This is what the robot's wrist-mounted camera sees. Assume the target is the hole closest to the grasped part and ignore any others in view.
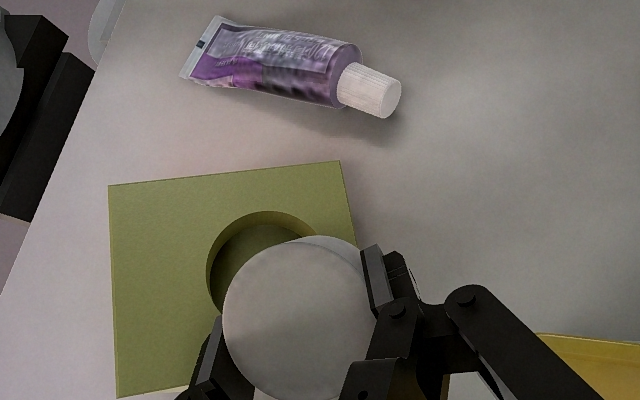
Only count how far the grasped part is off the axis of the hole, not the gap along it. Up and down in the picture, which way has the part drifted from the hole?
Down

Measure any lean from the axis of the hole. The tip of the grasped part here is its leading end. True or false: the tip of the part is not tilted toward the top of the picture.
False

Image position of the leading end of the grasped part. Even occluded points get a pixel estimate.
[320, 301]

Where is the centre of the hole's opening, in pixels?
[269, 269]

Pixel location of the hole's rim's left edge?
[205, 267]

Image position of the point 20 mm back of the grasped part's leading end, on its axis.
[309, 312]

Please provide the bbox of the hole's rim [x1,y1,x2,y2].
[205, 211, 330, 333]

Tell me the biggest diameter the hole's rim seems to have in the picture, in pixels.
125

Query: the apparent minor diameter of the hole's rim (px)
122

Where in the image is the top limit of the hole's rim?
[271, 210]

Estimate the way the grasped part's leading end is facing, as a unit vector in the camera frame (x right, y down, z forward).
[0.21, 0.01, 0.98]

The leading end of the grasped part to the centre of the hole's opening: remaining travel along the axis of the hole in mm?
Unclear when looking along the axis: probably 0 to 22 mm. A side view would settle it.

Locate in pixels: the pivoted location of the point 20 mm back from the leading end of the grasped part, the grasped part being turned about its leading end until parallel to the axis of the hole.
[327, 293]

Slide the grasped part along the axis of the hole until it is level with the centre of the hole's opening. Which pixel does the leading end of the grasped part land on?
[316, 305]
